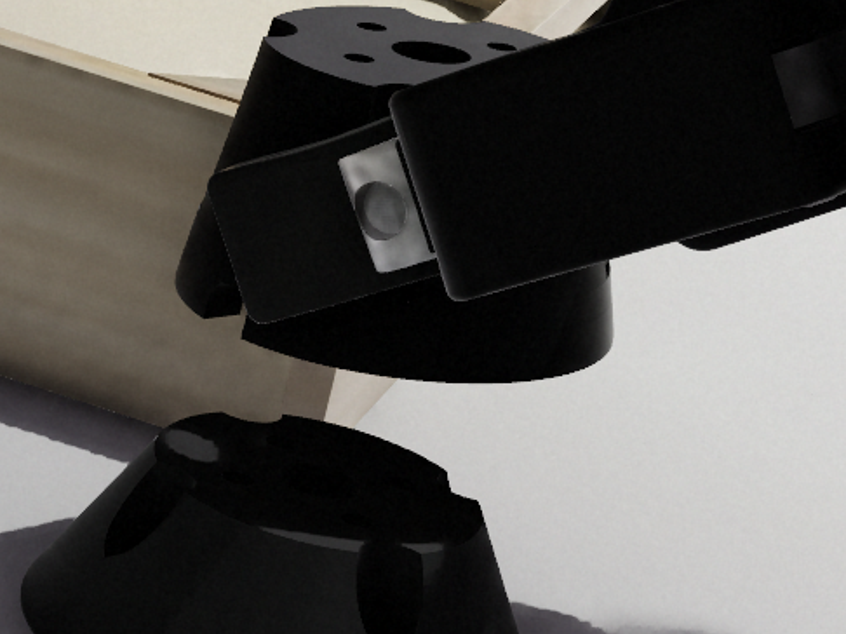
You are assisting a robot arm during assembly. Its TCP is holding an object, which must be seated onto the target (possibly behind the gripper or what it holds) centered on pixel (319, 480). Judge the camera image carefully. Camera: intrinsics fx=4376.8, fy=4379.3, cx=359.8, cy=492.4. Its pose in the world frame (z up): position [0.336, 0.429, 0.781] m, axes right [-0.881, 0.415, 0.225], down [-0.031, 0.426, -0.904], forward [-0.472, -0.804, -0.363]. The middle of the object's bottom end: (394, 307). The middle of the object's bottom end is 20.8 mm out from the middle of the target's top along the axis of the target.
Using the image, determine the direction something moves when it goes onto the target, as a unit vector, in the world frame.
[0.00, 0.00, -1.00]
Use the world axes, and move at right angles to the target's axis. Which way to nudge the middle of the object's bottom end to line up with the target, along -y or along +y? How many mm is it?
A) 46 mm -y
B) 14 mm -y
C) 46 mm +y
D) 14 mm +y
D
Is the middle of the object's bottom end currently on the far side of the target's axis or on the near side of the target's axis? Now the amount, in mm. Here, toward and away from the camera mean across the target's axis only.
19 mm to the far side
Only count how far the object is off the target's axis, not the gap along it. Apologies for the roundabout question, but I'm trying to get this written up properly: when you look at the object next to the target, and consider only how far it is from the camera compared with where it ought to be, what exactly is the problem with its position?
It's too far from the camera
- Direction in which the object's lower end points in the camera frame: [-0.13, 0.93, 0.34]
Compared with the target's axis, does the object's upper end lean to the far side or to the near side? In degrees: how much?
1.2° to the far side
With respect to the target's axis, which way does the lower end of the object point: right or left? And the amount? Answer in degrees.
5.5° right
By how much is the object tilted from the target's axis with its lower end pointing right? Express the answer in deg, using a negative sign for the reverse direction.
5.5
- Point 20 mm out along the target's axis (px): (351, 348)
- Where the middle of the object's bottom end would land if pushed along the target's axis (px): (361, 441)
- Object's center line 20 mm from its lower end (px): (413, 172)
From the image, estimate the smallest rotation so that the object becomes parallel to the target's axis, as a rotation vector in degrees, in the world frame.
[-4, -4, 0]
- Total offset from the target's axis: 20 mm
